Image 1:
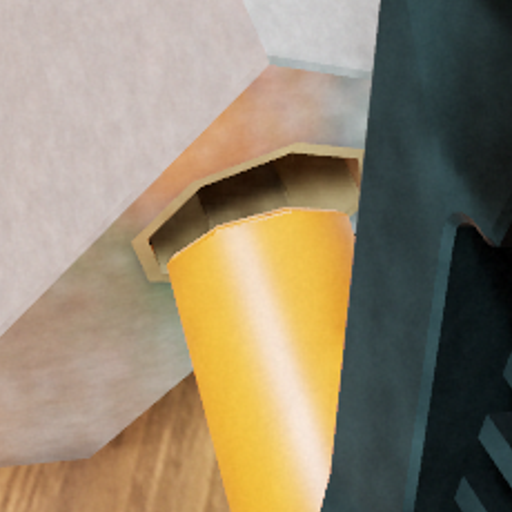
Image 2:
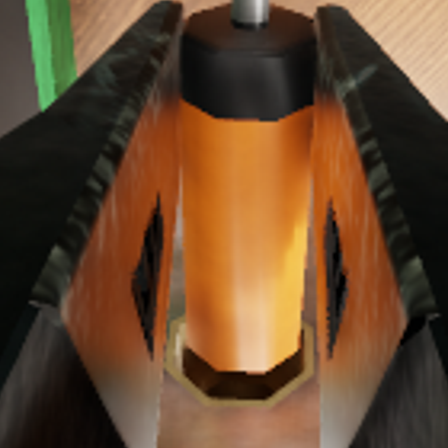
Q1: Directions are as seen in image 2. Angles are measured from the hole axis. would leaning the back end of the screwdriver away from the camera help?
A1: no
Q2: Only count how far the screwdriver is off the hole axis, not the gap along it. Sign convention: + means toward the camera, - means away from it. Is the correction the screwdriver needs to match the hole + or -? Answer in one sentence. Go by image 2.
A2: The correction is +.
